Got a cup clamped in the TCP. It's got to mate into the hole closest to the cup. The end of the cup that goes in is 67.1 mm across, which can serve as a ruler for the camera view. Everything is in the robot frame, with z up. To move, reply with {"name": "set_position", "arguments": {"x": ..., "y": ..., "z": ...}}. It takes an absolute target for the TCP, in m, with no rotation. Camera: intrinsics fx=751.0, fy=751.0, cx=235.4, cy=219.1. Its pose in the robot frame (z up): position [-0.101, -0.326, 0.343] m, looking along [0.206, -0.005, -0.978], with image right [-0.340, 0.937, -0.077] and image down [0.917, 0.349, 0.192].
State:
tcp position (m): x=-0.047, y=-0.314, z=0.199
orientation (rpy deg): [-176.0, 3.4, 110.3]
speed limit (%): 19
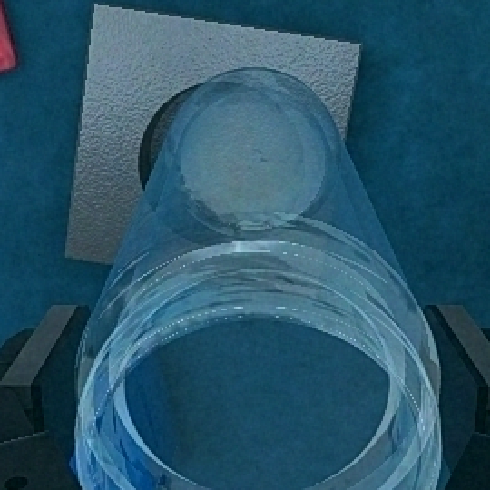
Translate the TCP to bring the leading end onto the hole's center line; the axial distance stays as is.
{"name": "set_position", "arguments": {"x": -0.035, "y": -0.325, "z": 0.199}}
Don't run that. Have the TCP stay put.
{"name": "set_position", "arguments": {"x": -0.047, "y": -0.314, "z": 0.199}}
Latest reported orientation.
[-176.0, 3.4, 110.3]
